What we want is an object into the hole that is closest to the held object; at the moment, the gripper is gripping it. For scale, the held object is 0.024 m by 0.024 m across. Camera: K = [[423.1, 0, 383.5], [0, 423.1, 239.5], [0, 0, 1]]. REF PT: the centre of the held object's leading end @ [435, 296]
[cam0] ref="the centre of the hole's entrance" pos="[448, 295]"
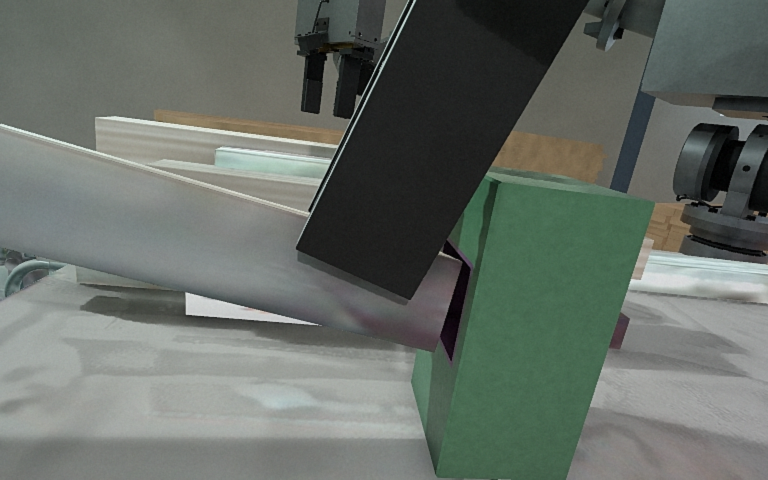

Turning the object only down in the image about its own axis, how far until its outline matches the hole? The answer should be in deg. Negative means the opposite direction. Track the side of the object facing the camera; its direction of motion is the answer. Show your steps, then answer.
Across its leading end, its midline runs from [423, 337] to [448, 255]
Matched to the hole, that would run from [421, 334] to [451, 257]
So it's rolled about 12° up in the image
Answer: 12

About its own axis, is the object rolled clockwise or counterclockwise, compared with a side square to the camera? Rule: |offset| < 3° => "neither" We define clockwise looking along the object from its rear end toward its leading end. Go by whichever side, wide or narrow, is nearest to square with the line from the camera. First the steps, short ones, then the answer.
Across its leading end, its midline runs from [423, 337] to [448, 255]
Square to the camera, that would run from [425, 339] to [446, 254]
So it's rolled about 9° clockwise
Answer: Clockwise

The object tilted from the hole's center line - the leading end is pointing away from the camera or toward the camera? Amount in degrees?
4° away

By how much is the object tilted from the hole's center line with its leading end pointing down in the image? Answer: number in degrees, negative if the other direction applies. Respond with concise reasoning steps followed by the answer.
Leading end at [435, 296]
50 mm back along its center line: [255, 248]
If it were straight, that would be at [249, 280]
The difference has a component of 32.0 px up in the image
At about 3.89 px/mm, that's 32.0 / 3.89 = 8.2 mm
Its rear end leans asin(8.2 / 50) = 9° that way, so its leading end points down in the image
Answer: 9

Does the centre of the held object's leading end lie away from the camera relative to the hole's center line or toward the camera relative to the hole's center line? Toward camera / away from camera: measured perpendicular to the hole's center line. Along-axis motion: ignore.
Toward

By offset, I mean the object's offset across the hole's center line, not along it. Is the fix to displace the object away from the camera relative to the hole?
Yes

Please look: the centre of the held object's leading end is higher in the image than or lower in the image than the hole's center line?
Lower

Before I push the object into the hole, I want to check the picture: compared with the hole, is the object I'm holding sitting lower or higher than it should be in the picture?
lower

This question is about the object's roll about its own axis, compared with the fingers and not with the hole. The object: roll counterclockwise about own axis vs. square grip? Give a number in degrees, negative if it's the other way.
13
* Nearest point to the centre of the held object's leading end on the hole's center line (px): [432, 294]
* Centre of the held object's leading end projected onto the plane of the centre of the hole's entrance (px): [451, 298]
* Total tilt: 10°
